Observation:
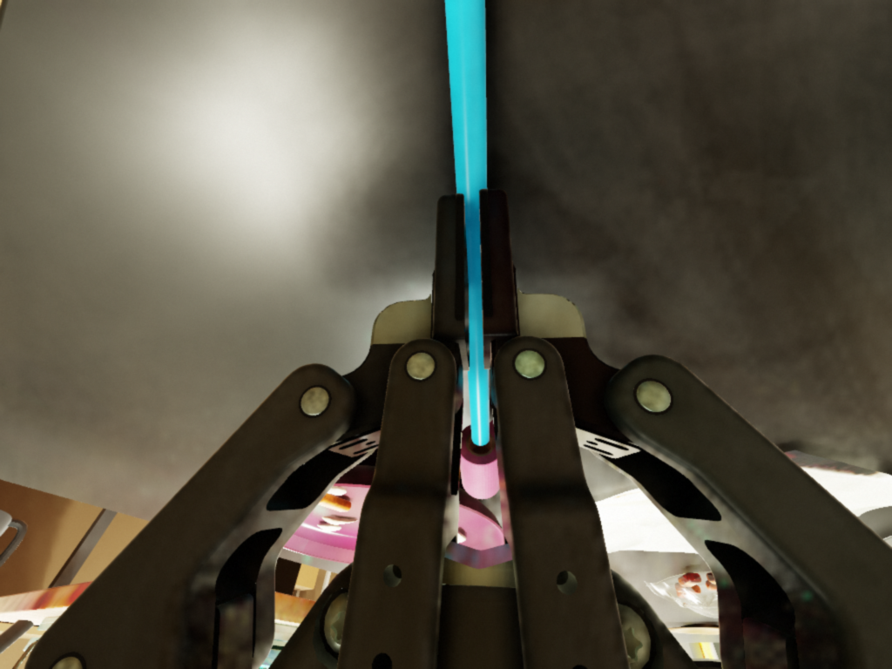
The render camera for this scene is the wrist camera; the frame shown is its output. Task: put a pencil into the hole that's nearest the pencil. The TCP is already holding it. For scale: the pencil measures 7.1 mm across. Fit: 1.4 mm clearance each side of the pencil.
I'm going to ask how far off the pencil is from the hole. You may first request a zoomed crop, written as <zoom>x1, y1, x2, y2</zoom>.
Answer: <zoom>430, 380, 530, 480</zoom>
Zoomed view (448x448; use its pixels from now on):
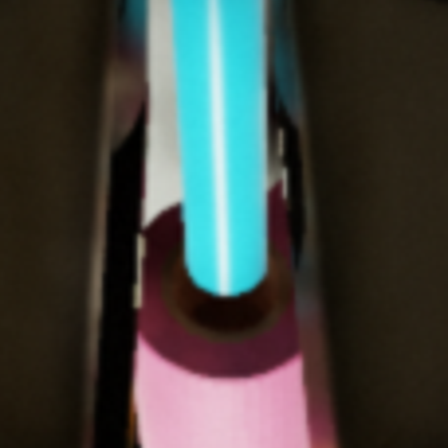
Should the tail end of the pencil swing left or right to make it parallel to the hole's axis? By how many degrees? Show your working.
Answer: Leading end at (226, 263)
20 mm back along its center line: (221, 118)
If it were straight, that would be at (222, 141)
The difference has a component of 0.7 px left
At about 12.28 px/mm, that's 0.7 / 12.28 = 0.1 mm
Its tail end leans asin(0.1 / 20) = 0° that way
Answer: 0°
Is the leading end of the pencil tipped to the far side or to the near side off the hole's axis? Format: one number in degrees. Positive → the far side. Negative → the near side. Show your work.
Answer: If it were straight, the pencil would be seen about 29° from end-on
It's seen about 35° from end-on
Its tail end leans 35 - 29 = 6° to the far side, so its leading end points to the near side
Answer: -6
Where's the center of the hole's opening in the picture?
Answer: (225, 281)
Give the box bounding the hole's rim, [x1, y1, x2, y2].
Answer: [171, 233, 280, 332]
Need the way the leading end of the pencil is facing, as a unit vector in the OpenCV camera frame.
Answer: [0.08, 0.78, 0.62]
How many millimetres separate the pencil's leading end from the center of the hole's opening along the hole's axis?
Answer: 3.7 mm
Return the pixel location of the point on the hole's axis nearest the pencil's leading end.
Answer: (224, 261)
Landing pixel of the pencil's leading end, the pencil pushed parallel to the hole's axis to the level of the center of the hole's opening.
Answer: (227, 283)
